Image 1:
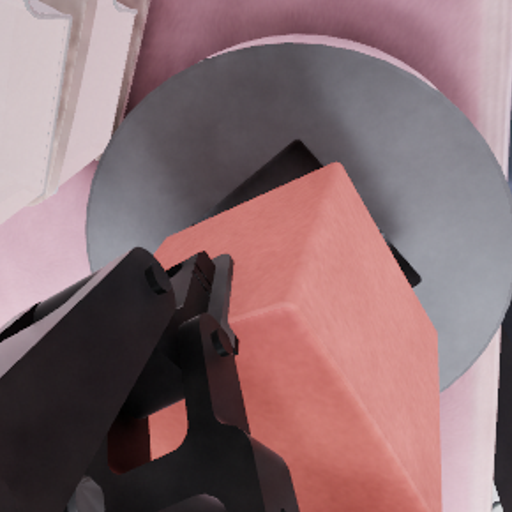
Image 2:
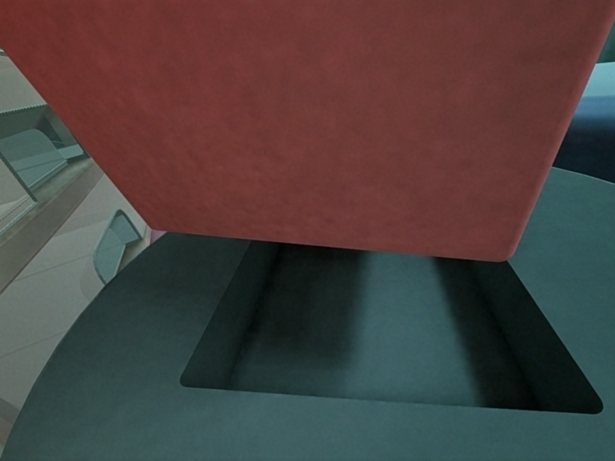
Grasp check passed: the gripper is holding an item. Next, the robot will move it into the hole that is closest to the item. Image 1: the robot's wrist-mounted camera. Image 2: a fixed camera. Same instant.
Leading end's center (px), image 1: (295, 283)
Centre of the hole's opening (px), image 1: (286, 266)
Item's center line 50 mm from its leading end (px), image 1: (258, 392)
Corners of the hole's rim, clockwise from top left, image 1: (158, 252), (297, 136), (424, 280), (276, 373)
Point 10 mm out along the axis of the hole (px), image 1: (283, 278)
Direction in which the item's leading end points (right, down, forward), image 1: [0.30, -0.47, 0.83]
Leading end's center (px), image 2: (331, 148)
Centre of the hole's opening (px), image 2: (355, 260)
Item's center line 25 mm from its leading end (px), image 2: (312, 37)
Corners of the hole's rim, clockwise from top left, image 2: (267, 207), (458, 187), (611, 414), (173, 390)
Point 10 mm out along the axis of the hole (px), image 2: (351, 232)
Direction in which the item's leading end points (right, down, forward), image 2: [0.21, 0.71, 0.67]
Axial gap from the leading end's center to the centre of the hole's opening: 30.1 mm
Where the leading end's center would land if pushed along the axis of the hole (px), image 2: (345, 240)
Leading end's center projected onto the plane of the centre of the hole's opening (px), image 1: (300, 246)
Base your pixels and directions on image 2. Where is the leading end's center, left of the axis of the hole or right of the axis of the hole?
Left
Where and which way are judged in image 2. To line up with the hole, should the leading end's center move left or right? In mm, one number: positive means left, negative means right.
-2.0
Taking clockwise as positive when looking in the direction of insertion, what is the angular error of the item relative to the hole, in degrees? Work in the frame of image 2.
11°
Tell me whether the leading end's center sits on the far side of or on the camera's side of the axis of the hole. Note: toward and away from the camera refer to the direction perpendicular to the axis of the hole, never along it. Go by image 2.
Far side
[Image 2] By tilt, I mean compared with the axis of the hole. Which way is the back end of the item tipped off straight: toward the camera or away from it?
The back end is tipped toward the camera.
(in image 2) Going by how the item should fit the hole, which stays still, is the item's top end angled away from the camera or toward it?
The top end is angled 10 degrees toward the camera.
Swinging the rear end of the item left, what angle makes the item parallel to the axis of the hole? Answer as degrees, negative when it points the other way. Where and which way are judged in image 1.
-6
